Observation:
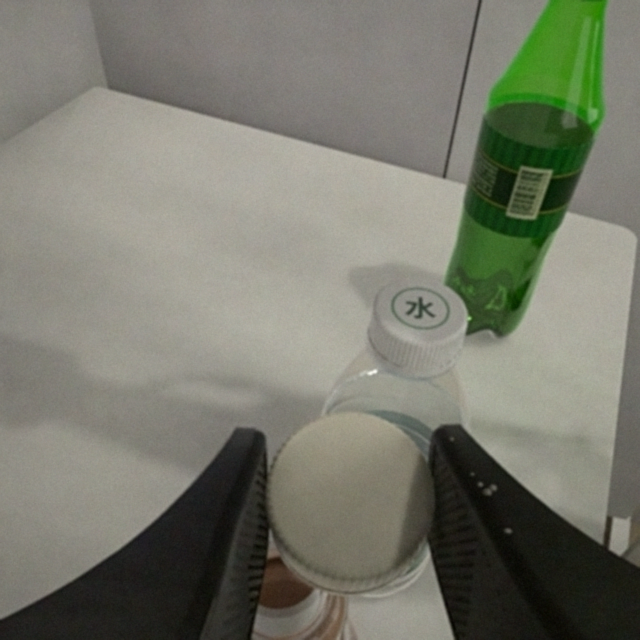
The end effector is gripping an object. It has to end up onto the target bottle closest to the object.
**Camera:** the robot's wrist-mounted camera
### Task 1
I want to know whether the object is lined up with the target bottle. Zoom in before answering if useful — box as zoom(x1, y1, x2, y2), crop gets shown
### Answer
zoom(160, 250, 550, 640)
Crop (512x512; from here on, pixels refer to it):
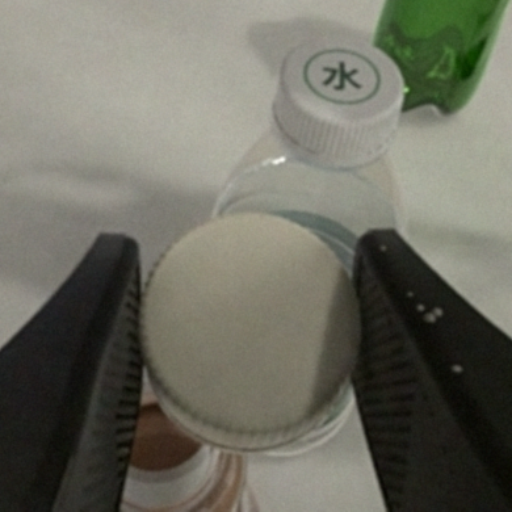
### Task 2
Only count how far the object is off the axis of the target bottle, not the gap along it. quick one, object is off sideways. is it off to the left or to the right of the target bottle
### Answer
to the right
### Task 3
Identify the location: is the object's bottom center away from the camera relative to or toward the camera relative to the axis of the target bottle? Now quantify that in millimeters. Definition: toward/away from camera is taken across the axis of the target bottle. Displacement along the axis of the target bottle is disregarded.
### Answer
Toward, 3.0 mm
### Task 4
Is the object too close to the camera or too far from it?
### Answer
Too close
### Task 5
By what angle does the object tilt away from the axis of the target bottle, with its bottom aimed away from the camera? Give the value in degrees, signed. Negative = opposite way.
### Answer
11.6
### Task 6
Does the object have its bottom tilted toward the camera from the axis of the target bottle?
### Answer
No
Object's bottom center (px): (246, 343)
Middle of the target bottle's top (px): (156, 412)
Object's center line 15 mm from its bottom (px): (249, 314)
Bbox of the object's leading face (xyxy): [144, 246, 349, 454]
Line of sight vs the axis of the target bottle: 22.0°
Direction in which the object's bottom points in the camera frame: [0.01, 0.54, 0.84]
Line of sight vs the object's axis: 15.0°
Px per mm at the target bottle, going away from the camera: 5.3
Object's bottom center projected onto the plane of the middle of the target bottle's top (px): (233, 433)
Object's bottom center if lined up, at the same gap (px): (153, 320)
